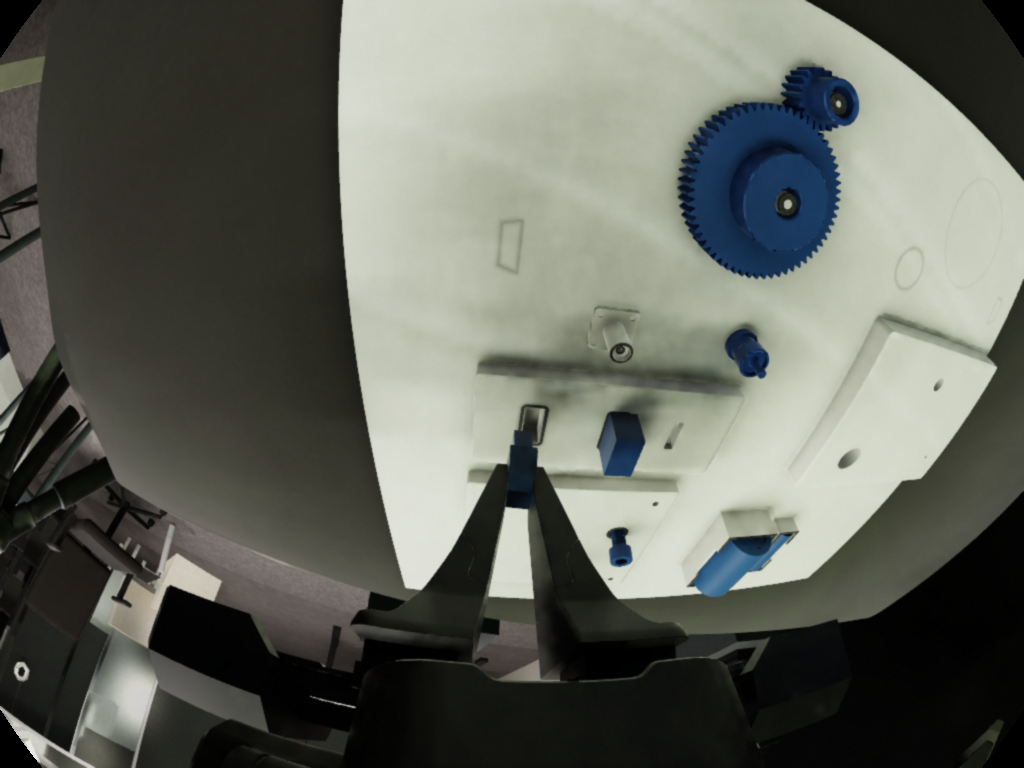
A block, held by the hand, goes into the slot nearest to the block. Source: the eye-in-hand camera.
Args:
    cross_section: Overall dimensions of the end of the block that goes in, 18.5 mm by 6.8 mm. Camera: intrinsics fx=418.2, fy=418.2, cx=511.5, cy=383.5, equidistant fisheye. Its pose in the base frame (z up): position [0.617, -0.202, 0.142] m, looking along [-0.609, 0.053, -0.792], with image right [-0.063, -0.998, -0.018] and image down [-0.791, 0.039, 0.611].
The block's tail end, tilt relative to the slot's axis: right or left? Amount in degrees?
0°

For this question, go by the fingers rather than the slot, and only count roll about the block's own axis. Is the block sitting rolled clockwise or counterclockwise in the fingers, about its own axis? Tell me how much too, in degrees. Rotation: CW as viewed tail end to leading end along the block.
clockwise, 3°

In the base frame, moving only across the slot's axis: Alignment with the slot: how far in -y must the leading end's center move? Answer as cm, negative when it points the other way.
0.51
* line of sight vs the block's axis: 45°
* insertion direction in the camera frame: [0.02, -0.61, 0.79]
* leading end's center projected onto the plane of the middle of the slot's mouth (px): [519, 422]

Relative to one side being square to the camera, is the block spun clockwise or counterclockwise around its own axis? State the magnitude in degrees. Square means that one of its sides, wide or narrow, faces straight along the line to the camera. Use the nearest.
clockwise, 9°

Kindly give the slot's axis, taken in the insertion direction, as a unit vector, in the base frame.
[0.00, 0.00, -1.00]
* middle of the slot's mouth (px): [532, 426]

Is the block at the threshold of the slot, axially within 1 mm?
no

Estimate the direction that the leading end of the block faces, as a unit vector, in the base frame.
[-0.03, 0.01, -1.00]
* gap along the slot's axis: 1.47 cm
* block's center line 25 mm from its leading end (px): [519, 498]

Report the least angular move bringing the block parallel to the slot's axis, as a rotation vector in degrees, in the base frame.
[0, -2, 0]
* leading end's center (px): [519, 448]

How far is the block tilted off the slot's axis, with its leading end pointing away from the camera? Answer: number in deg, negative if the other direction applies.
2

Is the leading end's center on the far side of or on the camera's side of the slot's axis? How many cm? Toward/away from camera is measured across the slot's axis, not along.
camera's side, 0.23 cm

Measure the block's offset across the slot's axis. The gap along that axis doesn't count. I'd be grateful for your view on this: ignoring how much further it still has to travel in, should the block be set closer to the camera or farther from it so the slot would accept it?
farther

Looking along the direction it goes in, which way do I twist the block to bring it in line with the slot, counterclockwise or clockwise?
Twist it 3° counterclockwise.

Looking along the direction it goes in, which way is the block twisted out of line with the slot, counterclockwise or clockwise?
It's twisted 3° clockwise out of line.
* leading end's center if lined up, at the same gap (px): [532, 451]
